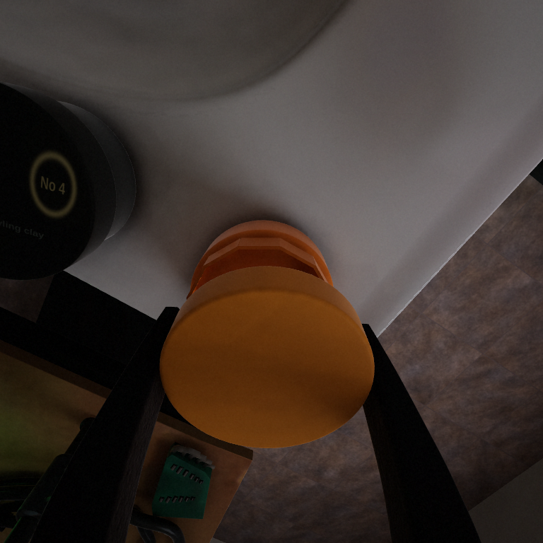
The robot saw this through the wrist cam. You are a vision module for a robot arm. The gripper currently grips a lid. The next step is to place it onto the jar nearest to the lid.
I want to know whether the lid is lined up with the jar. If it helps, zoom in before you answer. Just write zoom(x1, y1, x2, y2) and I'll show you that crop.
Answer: zoom(130, 160, 430, 460)
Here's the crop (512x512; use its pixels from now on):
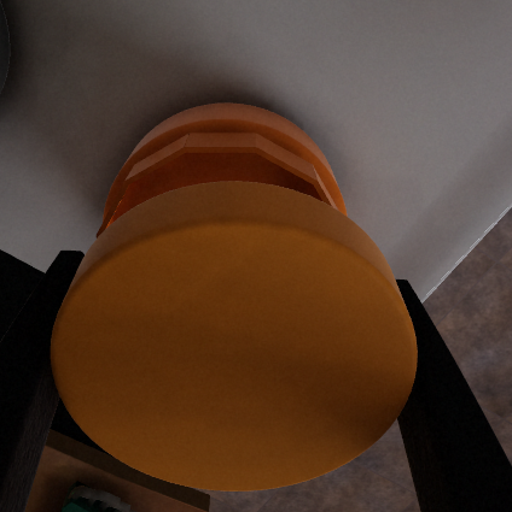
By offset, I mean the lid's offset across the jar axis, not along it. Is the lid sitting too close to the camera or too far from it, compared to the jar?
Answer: Too far
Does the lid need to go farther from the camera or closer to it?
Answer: Closer to the camera, by 2.5 mm.
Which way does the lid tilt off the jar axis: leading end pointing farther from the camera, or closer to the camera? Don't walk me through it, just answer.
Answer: Closer
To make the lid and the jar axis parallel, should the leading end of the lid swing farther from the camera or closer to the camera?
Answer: Farther
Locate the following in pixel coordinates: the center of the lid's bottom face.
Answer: [234, 323]
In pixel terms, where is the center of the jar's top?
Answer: [222, 265]
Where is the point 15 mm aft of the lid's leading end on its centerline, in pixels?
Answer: [233, 373]
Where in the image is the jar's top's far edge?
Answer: [214, 368]
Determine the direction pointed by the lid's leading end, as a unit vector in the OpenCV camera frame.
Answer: [0.01, -0.46, 0.89]
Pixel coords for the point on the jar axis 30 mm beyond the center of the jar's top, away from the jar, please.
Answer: [214, 336]
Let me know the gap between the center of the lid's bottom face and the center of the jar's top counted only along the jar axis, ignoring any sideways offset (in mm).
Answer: 21.4 mm
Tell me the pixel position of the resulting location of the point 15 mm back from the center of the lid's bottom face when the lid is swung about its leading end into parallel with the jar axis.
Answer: [232, 368]
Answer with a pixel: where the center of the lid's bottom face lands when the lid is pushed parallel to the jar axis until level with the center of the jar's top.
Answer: [237, 275]
